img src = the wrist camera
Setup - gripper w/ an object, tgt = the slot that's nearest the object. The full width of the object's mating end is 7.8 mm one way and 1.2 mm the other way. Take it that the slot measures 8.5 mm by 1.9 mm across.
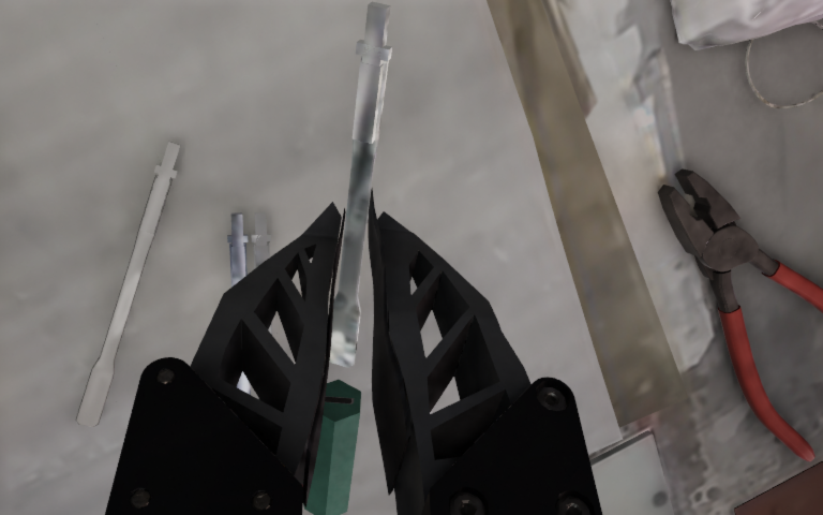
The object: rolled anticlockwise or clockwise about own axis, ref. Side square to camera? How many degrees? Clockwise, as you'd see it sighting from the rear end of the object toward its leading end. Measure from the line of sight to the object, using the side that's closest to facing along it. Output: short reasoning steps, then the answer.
Across its leading end, its midline runs from [326, 360] to [353, 368]
Square to the camera, that would run from [325, 363] to [354, 366]
So it's rolled about 16° clockwise
Answer: 16° clockwise

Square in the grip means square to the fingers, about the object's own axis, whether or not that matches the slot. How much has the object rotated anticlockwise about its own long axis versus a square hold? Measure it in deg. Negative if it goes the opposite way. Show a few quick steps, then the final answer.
Across its leading end, its midline runs from [326, 360] to [353, 368]
Square in the fingers, that would run from [325, 363] to [354, 365]
So it's rolled about 20° clockwise
Answer: -20

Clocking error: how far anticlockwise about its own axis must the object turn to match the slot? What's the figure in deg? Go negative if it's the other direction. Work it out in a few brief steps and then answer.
Across its leading end, its midline runs from [326, 360] to [353, 368]
Matched to the slot, that would run from [325, 363] to [354, 365]
So it's rolled about 17° clockwise
Answer: 17

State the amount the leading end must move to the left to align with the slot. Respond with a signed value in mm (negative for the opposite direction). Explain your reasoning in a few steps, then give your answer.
Leading end at [339, 364], slot at [336, 400]
Gap along the axis ≈ 19.2 mm
Pushed straight in, it lands at [335, 411]
Its miss has a component of 0.6 px to the left
Scale that way ≈ 3.51 px/mm
Offset = 0.6 / 3.51 = 0.2 mm
Answer: -0.2

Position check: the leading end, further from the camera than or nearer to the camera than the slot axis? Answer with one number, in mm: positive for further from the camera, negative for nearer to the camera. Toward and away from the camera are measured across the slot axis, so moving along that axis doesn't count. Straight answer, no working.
-4.0

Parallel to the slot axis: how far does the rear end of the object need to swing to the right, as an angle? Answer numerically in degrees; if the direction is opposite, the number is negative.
-1

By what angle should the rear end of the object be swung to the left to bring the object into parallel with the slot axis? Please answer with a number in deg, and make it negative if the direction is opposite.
1

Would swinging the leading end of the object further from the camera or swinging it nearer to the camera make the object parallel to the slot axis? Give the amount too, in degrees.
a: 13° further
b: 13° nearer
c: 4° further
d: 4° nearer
c

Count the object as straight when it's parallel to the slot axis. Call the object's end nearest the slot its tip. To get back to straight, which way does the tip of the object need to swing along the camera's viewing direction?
Away from the camera

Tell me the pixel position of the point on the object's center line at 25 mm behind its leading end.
[348, 290]

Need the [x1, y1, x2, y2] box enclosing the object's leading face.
[325, 359, 353, 369]

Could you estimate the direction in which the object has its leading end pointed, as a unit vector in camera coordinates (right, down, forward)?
[-0.14, 0.82, 0.56]

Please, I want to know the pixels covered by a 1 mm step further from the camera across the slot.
2.7
